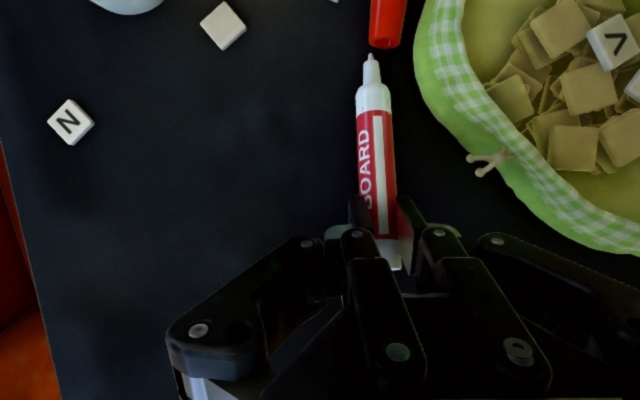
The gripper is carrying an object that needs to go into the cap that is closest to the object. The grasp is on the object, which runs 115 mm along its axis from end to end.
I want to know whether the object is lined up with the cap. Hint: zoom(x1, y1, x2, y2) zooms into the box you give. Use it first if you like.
zoom(320, 30, 430, 140)
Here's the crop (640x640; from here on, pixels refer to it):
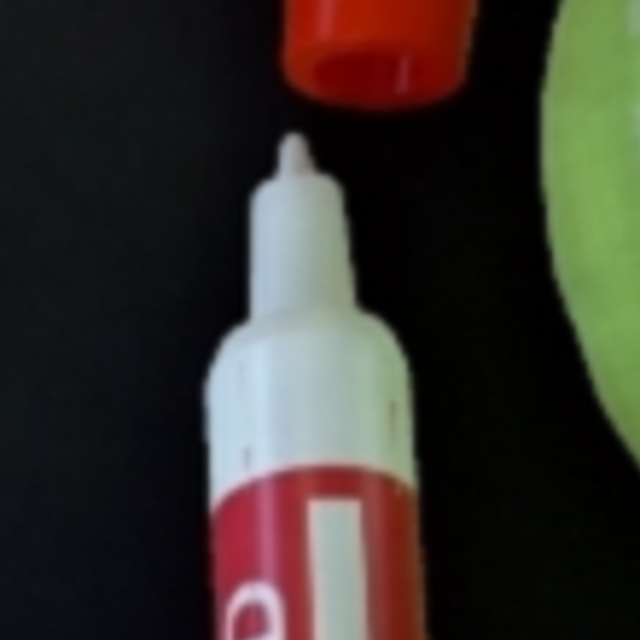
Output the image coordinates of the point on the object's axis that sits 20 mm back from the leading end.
(303, 331)
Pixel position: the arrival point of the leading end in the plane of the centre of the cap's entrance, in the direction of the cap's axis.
(299, 89)
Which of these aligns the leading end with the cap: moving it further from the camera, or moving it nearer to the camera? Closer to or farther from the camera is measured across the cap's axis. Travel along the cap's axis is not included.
nearer
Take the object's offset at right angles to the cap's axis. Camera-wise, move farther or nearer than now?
Nearer
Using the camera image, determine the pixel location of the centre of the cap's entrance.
(372, 75)
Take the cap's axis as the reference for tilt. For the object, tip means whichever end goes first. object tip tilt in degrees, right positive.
-9
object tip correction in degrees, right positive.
9
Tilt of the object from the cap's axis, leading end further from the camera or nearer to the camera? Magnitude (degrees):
16° further
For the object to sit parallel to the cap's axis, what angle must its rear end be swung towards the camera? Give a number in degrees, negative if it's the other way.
-16
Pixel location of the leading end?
(293, 139)
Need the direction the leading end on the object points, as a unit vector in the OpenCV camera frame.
[-0.01, -0.97, 0.24]
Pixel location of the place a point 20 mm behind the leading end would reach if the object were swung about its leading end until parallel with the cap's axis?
(268, 356)
